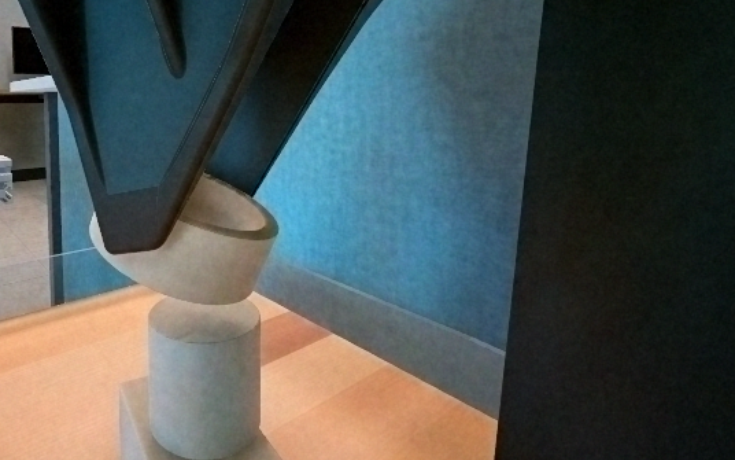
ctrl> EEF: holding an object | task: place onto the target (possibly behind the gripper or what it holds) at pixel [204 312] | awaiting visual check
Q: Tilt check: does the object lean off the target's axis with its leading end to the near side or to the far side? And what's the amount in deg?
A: far side, 6 deg
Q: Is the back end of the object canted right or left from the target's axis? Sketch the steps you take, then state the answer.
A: Leading end at [173, 251]
10 mm back along its center line: [189, 212]
If it were straight, that would be at [173, 208]
The difference has a component of 16.0 px right
At about 4.36 px/mm, that's 16.0 / 4.36 = 3.7 mm
Its back end leans asin(3.7 / 10) = 22° that way, so its leading end points left
=> right
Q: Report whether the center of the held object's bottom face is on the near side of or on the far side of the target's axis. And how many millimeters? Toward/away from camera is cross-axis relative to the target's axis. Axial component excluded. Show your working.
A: Leading end at [173, 251], target at [204, 312]
Gap along the axis ≈ 19.4 mm
Pushed straight on, it lands at [174, 331]
Its miss has a component of 18.3 px to the near side
Scale that way ≈ 1.99 px/mm
Offset = 18.3 / 1.99 = 9.2 mm
=> near side, 9.2 mm
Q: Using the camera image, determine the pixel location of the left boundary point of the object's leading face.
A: [90, 222]
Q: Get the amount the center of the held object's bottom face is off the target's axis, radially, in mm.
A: 11.7 mm
